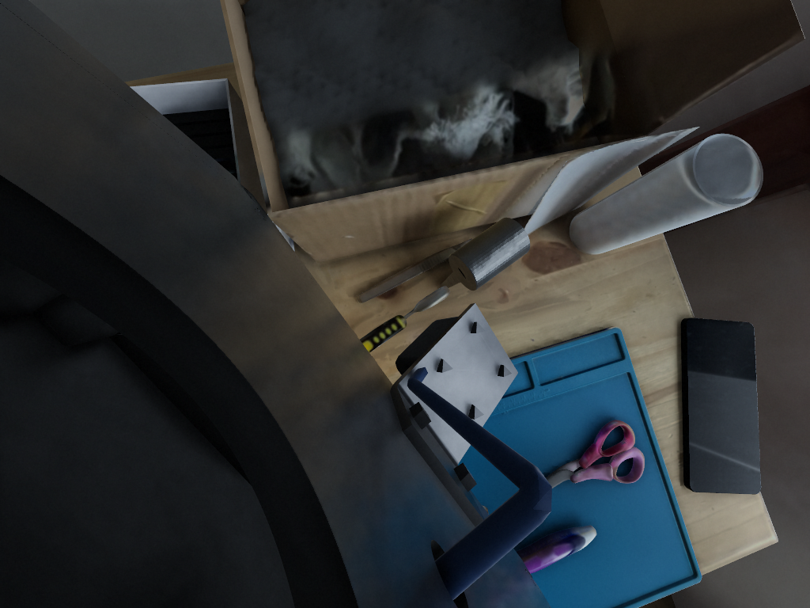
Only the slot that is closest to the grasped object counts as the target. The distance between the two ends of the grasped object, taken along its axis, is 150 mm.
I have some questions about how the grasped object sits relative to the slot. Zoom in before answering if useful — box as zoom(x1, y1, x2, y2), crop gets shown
zoom(410, 240, 510, 340)
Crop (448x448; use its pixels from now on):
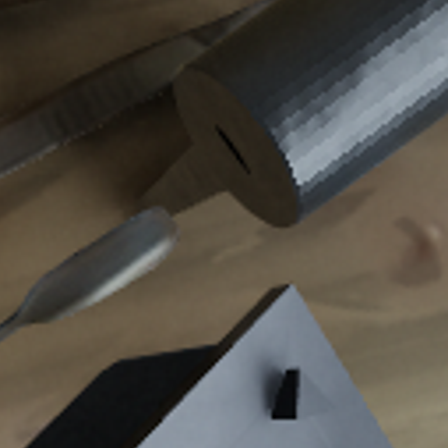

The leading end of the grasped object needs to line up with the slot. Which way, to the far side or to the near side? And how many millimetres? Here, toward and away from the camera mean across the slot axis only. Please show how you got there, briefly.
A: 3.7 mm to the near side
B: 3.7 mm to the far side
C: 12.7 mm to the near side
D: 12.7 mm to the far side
Leading end at (173, 218), slot at (233, 149)
Gap along the axis ≈ 14.9 mm
Pushed straight in, it lands at (252, 161)
Its miss has a component of 8.6 px to the near side
Scale that way ≈ 2.31 px/mm
Offset = 8.6 / 2.31 = 3.7 mm
Answer: B
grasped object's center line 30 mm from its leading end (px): (8, 336)
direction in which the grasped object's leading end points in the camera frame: [0.82, -0.57, 0.10]
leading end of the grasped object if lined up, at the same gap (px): (155, 205)
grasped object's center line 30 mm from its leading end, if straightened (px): (9, 337)
